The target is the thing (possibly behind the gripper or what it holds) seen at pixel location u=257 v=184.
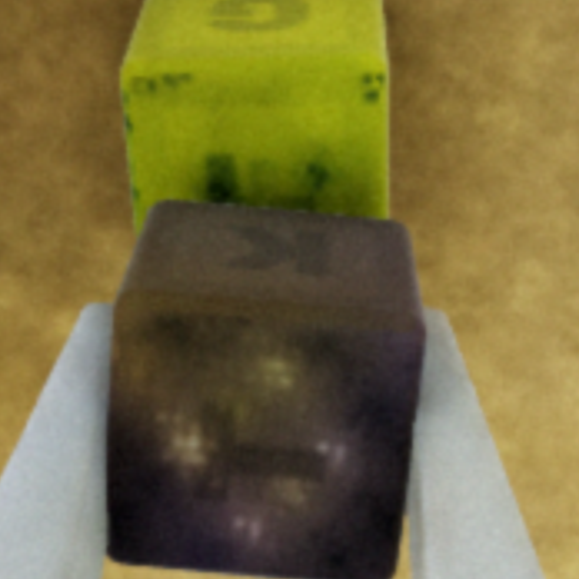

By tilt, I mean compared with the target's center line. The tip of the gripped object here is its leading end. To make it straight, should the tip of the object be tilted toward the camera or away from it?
The tip should be tilted 10.3° toward the camera.
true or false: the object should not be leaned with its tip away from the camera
true
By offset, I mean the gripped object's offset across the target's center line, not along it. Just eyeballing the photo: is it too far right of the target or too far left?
It's too far right.
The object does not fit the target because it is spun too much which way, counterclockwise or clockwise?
clockwise
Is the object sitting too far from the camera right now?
Yes
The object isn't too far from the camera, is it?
Yes, it is.
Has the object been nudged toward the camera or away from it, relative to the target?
Away from it
